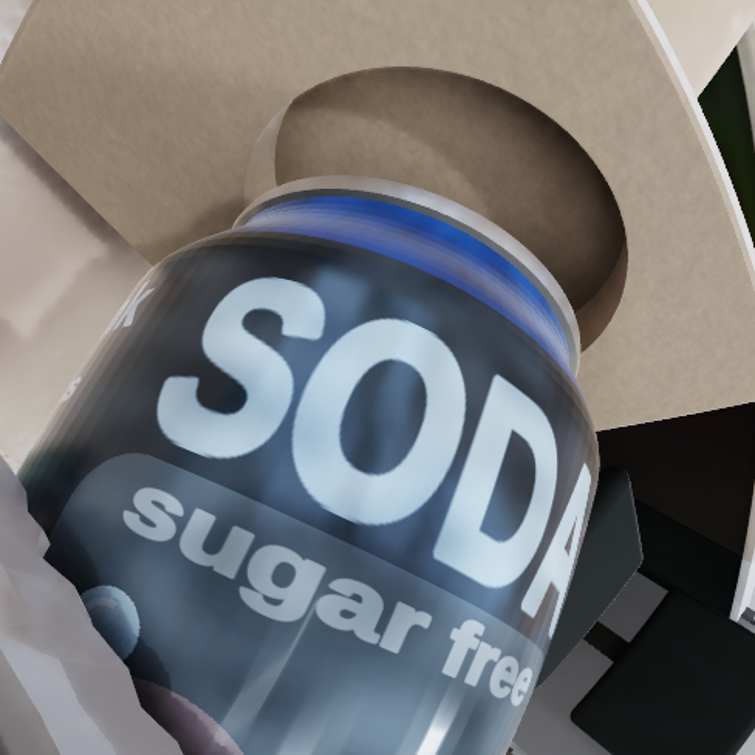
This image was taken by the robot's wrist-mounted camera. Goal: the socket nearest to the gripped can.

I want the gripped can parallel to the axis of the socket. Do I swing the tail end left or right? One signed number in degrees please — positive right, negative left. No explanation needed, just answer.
+1
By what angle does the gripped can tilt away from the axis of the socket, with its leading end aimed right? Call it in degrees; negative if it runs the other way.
+1
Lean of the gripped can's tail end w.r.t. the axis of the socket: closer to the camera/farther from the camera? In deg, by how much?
farther, 8°
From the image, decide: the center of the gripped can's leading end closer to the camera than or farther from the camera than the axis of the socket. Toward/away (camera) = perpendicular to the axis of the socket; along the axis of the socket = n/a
farther
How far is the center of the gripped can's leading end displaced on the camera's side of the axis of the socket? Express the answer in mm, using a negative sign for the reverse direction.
-5.3
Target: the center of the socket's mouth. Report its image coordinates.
[424, 255]
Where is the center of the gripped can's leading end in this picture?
[397, 318]
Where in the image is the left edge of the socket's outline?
[244, 186]
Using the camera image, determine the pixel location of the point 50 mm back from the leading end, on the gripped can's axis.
[244, 645]
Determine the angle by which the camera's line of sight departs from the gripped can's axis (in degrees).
57°
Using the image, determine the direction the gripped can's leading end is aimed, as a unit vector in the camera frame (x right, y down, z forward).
[0.42, -0.79, 0.45]
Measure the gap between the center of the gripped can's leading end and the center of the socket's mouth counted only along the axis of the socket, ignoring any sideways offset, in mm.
9.2 mm
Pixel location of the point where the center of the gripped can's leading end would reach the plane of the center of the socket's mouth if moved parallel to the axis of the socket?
[414, 277]
